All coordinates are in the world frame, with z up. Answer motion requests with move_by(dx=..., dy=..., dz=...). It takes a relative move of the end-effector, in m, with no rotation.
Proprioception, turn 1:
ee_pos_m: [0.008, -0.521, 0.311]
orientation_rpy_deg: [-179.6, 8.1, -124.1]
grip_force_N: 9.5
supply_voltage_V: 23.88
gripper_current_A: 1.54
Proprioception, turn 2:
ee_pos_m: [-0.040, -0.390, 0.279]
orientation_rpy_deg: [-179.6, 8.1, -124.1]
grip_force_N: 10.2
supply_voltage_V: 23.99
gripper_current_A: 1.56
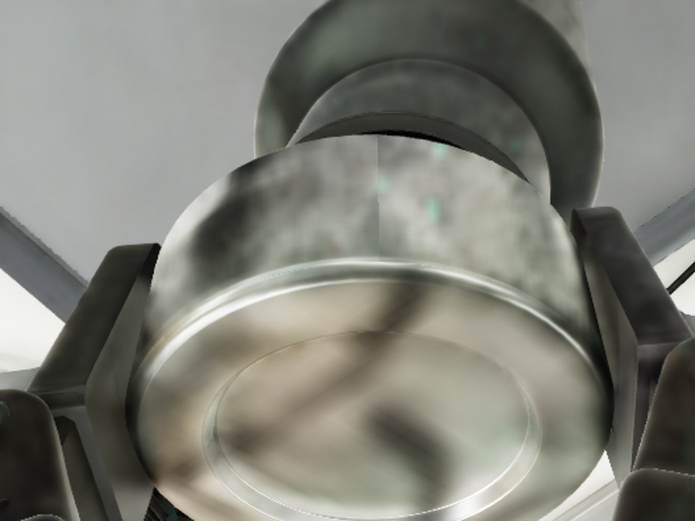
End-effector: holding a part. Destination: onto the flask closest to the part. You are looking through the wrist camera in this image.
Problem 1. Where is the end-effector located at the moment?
[-0.040, -0.390, 0.279]

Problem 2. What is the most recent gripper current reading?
1.56 A

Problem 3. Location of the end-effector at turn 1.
[0.008, -0.521, 0.311]
